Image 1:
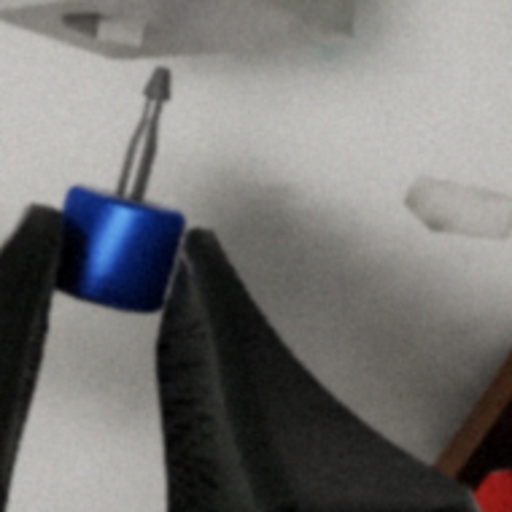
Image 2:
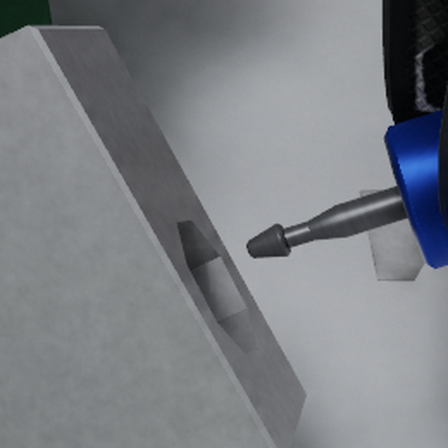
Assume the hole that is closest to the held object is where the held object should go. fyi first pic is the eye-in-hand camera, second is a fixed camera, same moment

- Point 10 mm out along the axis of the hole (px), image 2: [298, 250]
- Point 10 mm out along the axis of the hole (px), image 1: [105, 99]
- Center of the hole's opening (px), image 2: [218, 287]
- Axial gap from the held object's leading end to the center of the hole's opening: 3 mm
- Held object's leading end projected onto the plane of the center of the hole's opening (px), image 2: [222, 262]
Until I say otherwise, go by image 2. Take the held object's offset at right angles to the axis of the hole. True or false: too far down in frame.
False
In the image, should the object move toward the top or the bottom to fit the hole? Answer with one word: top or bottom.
bottom
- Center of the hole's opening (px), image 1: [118, 30]
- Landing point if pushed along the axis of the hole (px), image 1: [167, 45]
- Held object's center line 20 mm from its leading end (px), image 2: [409, 199]
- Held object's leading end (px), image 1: [163, 67]
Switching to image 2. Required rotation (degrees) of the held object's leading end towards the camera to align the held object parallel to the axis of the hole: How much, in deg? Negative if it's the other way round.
-1
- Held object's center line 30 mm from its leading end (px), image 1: [109, 267]
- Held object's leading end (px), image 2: [248, 250]
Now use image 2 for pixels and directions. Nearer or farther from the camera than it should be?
farther
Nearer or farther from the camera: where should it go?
nearer
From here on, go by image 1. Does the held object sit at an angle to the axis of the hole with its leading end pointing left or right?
Right
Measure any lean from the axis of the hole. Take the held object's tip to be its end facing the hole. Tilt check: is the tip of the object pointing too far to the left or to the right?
right
